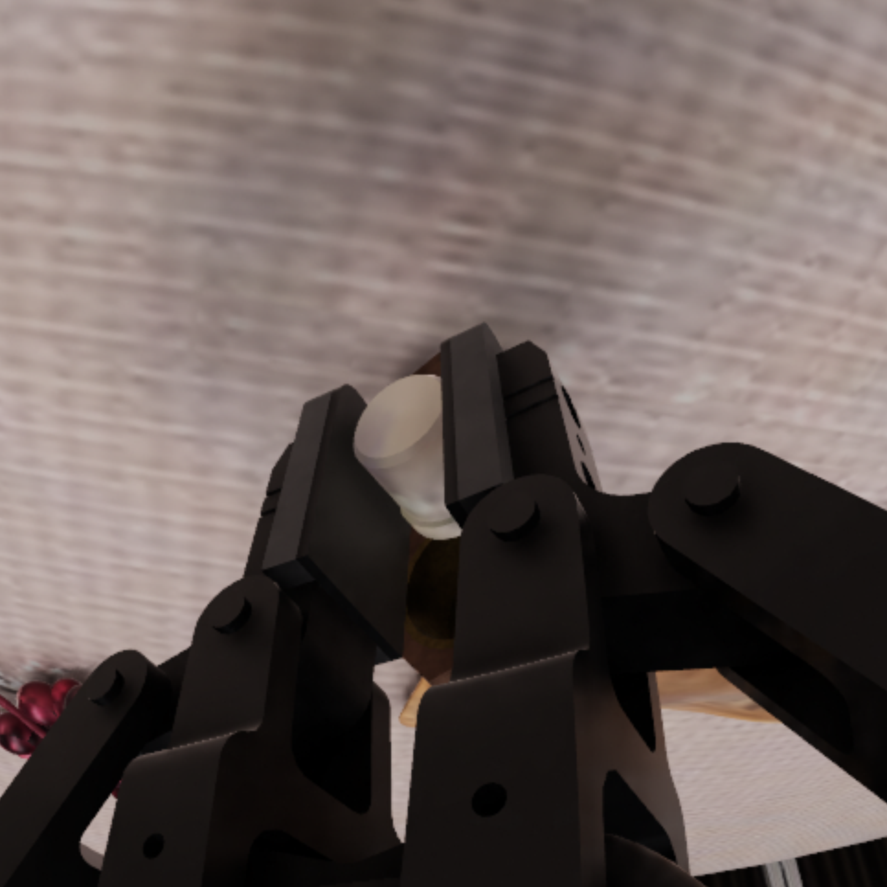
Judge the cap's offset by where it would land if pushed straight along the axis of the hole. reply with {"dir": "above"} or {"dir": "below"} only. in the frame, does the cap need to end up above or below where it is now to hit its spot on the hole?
{"dir": "below"}
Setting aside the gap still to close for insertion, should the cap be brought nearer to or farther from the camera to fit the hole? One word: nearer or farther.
farther
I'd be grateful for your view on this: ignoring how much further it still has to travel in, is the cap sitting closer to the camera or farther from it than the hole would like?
closer
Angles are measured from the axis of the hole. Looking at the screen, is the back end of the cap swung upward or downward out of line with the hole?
upward
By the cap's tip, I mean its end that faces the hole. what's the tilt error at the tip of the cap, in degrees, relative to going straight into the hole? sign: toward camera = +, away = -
-7.3°
